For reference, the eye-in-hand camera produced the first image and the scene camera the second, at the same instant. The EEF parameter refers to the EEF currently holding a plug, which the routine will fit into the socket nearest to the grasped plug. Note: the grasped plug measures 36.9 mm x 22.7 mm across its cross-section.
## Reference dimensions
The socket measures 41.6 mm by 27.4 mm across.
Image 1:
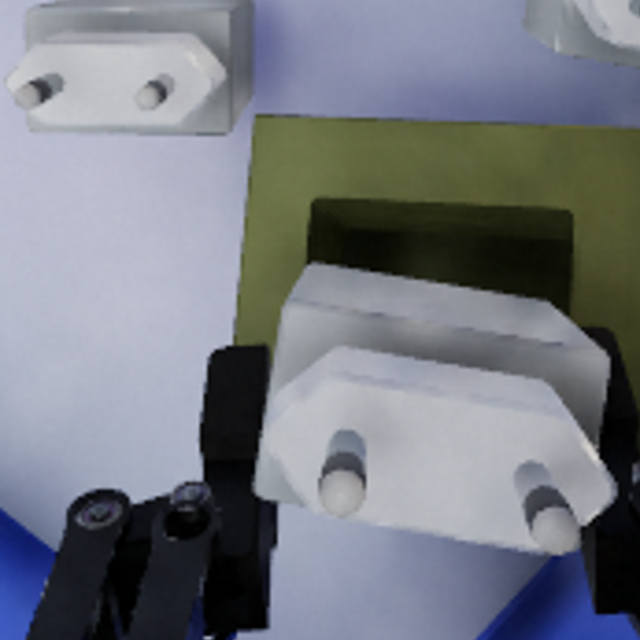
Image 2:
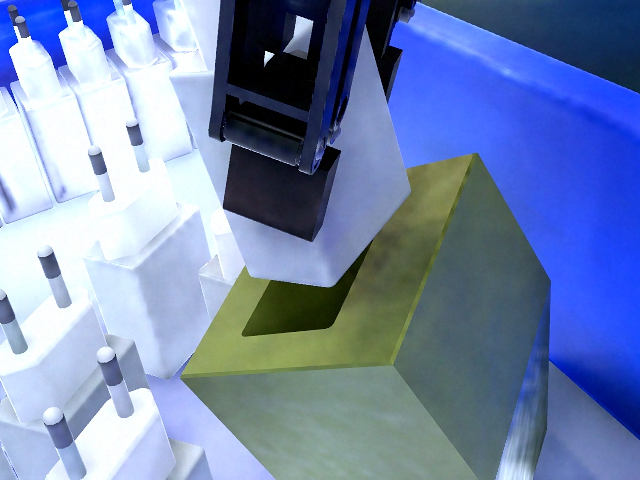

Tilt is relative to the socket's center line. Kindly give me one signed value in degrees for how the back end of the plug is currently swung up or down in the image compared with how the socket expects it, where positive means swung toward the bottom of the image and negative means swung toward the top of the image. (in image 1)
+12°

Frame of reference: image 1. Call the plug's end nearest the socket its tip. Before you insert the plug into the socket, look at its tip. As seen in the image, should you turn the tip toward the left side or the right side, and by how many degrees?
The right side, 8 degrees

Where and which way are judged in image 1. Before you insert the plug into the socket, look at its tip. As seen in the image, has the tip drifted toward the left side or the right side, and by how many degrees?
The left side, 8 degrees

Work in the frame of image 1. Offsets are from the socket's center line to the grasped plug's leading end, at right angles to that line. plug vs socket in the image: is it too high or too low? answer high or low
low

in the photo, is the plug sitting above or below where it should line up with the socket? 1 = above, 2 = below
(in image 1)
2

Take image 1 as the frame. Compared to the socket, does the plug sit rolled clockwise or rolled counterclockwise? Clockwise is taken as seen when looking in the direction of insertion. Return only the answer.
clockwise
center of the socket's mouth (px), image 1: [434, 289]
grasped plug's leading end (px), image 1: [417, 357]
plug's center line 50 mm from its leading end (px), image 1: [431, 428]
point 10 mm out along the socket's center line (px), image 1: [428, 281]
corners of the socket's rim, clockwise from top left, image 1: [310, 196], [574, 208], [567, 388], [296, 368]
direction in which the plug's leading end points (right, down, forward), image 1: [0.05, 0.03, 1.00]
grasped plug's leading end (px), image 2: [333, 234]
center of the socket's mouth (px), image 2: [317, 266]
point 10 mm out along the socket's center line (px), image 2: [295, 236]
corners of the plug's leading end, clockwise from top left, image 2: [333, 187], [414, 192], [333, 290], [247, 278]
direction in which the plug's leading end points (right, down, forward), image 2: [0.28, 0.81, 0.51]
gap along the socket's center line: 9.3 mm
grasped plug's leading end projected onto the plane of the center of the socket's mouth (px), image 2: [354, 263]
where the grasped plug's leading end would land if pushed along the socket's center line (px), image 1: [424, 361]

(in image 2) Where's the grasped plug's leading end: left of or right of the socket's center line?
right

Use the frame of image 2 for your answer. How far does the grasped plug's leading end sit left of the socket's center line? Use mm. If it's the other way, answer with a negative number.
-7.2
